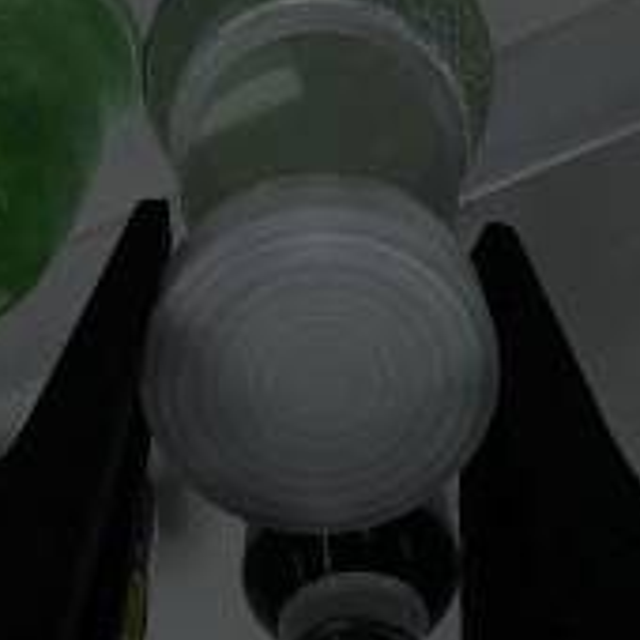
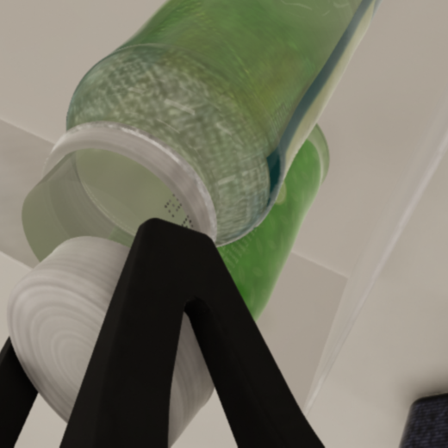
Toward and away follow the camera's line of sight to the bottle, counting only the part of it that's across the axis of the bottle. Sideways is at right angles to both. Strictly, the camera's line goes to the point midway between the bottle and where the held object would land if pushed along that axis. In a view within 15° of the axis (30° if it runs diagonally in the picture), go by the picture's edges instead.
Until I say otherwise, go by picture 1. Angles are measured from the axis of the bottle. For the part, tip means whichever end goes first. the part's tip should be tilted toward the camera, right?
yes
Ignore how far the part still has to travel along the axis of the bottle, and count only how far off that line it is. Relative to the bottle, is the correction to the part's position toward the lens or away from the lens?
Toward the lens
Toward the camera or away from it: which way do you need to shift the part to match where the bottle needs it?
Toward
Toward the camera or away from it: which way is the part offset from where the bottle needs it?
Away
